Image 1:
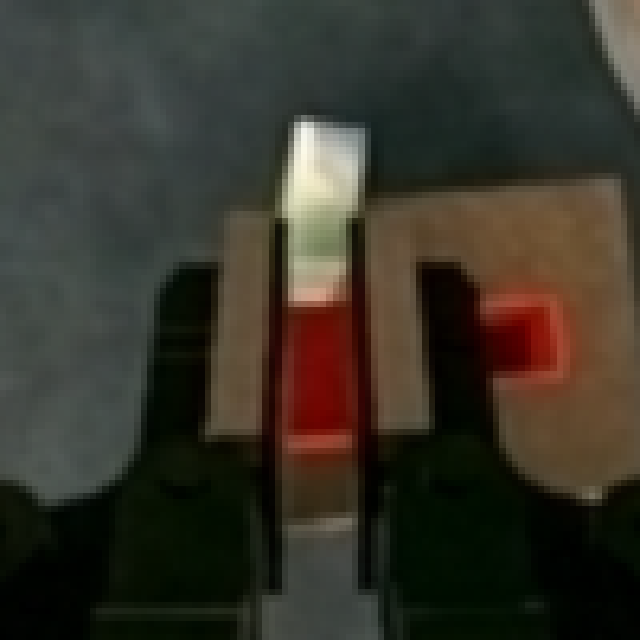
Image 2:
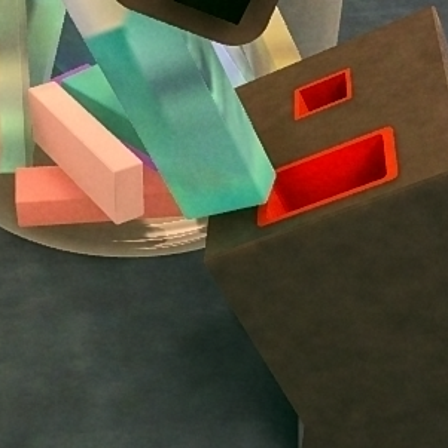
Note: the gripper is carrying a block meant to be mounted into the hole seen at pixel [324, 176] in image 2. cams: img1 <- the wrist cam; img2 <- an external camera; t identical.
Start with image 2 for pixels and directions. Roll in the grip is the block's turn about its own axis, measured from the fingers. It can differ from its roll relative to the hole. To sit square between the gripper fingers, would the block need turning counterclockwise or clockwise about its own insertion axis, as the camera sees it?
Counterclockwise
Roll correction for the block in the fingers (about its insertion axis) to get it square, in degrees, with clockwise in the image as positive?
-7°
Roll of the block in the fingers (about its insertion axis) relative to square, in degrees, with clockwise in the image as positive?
7°
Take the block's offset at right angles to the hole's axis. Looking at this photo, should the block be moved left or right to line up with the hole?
It should be moved right.
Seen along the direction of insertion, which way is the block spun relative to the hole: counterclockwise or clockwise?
It's spun clockwise.
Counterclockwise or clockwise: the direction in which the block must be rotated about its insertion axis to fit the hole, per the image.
counterclockwise
